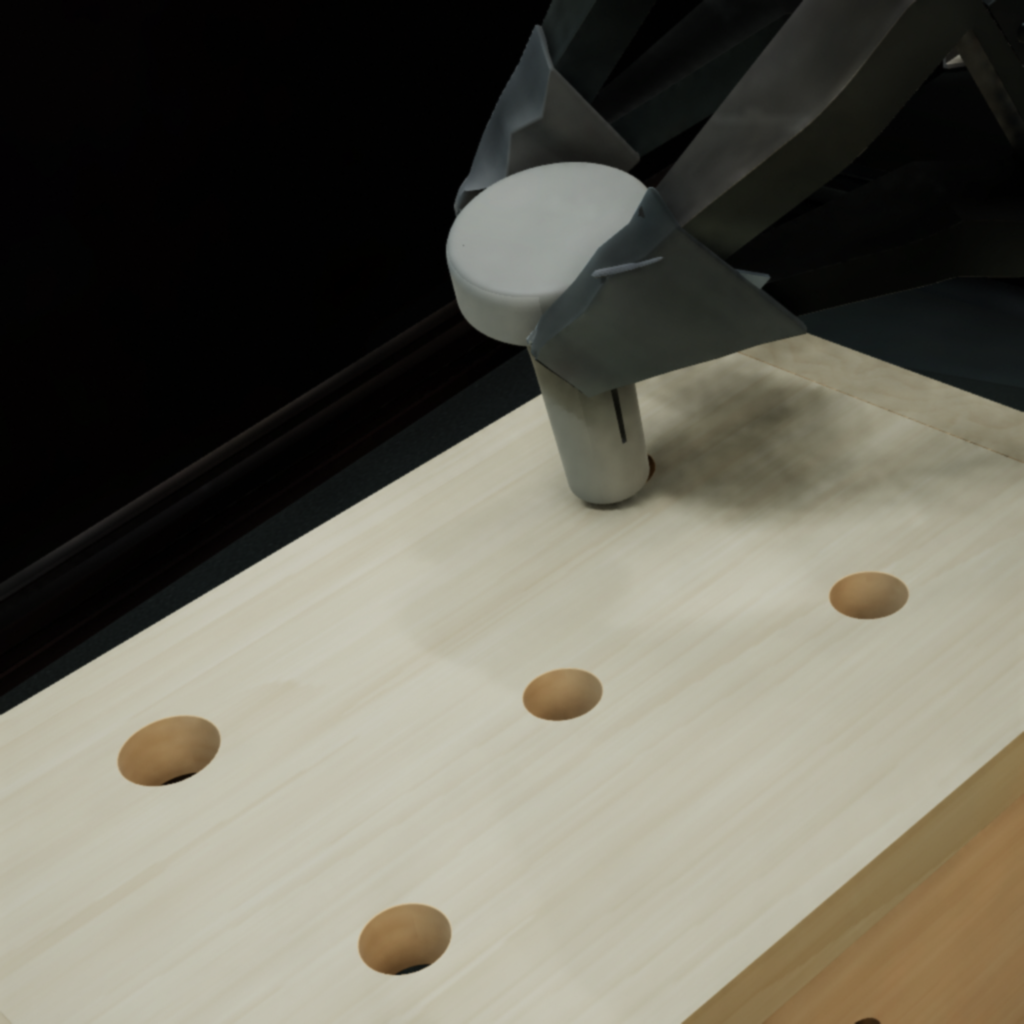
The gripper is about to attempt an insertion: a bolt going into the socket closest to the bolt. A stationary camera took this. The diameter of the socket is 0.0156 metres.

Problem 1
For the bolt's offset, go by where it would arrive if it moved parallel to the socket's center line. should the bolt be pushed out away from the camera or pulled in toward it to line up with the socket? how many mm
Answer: pushed out away from the camera, 6 mm
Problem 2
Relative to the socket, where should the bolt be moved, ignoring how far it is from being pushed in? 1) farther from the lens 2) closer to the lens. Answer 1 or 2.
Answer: 1
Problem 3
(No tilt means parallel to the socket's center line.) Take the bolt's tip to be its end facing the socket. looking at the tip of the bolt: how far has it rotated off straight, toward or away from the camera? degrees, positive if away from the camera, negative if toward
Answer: +11°
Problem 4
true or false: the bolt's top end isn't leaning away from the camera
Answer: true
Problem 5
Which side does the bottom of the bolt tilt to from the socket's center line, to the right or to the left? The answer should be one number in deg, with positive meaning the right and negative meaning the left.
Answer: 3
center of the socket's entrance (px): (610, 470)
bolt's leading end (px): (608, 475)
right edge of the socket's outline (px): (654, 464)
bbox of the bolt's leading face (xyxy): [567, 445, 650, 505]
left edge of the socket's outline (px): (567, 477)
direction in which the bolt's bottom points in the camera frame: [0.20, 0.69, 0.70]
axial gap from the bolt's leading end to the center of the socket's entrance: 3 mm
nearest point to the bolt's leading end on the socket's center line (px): (608, 456)
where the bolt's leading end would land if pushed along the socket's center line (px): (610, 489)
